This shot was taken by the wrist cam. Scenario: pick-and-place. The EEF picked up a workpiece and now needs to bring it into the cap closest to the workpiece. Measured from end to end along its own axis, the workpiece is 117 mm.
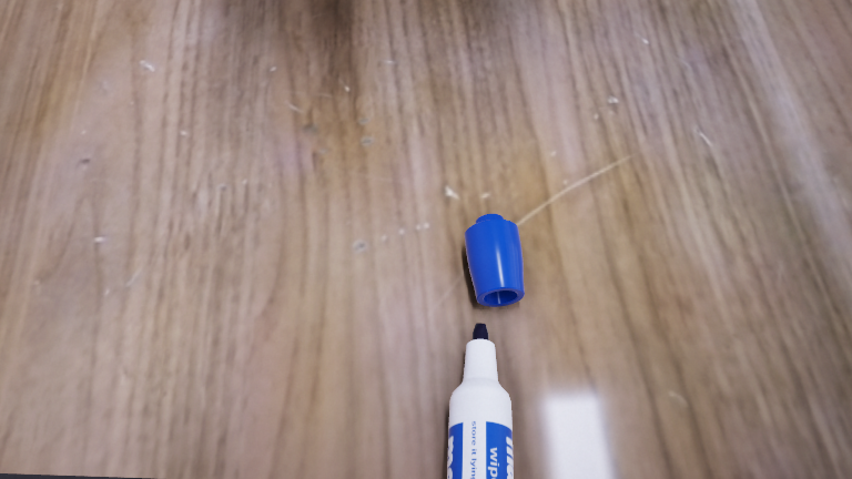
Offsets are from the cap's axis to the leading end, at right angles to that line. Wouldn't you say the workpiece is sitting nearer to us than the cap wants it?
No
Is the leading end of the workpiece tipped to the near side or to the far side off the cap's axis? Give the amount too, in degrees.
9 deg to the far side
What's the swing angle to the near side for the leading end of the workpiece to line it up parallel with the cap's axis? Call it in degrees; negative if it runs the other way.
+9
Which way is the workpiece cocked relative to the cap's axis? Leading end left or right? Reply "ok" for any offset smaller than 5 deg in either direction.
right
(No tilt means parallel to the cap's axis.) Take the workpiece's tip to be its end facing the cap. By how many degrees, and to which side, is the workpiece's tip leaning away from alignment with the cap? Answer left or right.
6 degrees, right
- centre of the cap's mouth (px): (500, 297)
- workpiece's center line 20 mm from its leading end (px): (478, 380)
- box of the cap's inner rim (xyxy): [484, 291, 517, 304]
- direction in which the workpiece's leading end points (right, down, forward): [0.05, -0.81, 0.59]
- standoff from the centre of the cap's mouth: 5.3 mm
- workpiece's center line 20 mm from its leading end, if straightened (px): (486, 383)
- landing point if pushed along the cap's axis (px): (477, 306)
